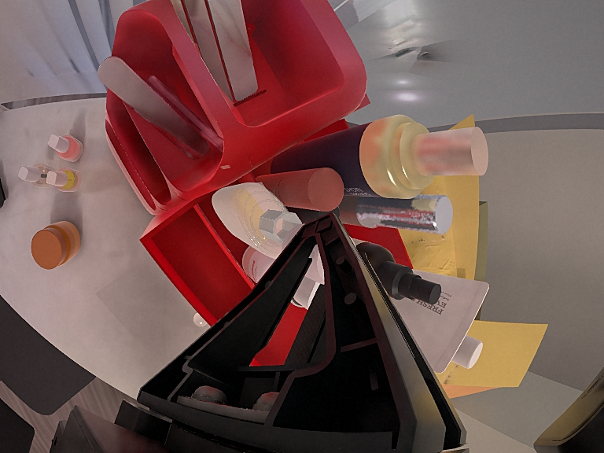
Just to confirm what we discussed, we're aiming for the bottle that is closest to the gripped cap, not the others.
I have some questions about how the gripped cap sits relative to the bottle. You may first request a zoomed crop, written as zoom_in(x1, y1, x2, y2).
zoom_in(240, 200, 350, 310)
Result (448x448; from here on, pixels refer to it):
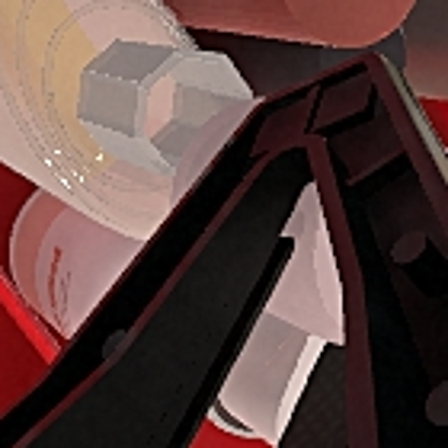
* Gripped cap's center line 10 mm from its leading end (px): x=313, y=213
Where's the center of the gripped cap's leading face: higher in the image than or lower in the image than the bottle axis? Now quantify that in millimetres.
Lower, 7 mm
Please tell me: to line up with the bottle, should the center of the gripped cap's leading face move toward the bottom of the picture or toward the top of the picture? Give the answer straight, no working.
Up
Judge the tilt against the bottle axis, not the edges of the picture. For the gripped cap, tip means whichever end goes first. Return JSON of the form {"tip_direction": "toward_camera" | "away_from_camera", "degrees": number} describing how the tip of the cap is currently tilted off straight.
{"tip_direction": "toward_camera", "degrees": 4.1}
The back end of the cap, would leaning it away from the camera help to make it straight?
No
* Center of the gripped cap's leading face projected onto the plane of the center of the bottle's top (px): x=180, y=166
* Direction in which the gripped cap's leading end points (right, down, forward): [-0.55, -0.11, 0.83]
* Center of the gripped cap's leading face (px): x=257, y=196
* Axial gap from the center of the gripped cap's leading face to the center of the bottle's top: 19 mm
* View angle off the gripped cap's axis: 35.6°
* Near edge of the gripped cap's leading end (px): x=175, y=170
